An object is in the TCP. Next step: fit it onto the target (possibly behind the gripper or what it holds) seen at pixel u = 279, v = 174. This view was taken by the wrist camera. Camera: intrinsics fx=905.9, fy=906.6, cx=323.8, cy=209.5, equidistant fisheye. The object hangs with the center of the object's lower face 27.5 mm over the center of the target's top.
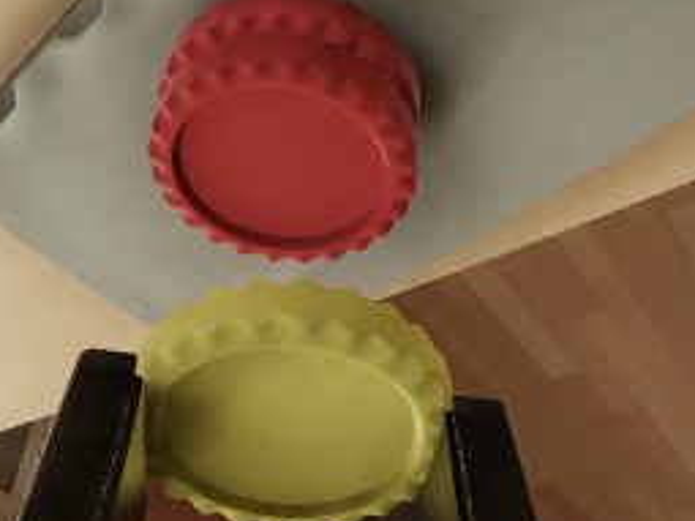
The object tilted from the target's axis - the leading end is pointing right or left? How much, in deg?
left, 3°
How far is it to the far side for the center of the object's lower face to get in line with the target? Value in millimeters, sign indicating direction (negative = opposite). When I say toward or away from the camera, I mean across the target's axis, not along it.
-3.4
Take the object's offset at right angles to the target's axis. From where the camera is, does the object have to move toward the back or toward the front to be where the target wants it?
front
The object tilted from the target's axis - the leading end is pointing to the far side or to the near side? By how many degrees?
far side, 9°
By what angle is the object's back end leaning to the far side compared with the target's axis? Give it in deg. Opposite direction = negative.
-9
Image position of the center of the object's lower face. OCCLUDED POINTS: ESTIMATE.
(290, 396)
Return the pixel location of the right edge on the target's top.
(414, 198)
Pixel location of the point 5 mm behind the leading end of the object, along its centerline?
(288, 434)
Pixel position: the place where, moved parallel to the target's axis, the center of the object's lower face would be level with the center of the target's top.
(319, 202)
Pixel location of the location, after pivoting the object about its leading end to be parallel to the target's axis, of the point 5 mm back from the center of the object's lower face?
(284, 439)
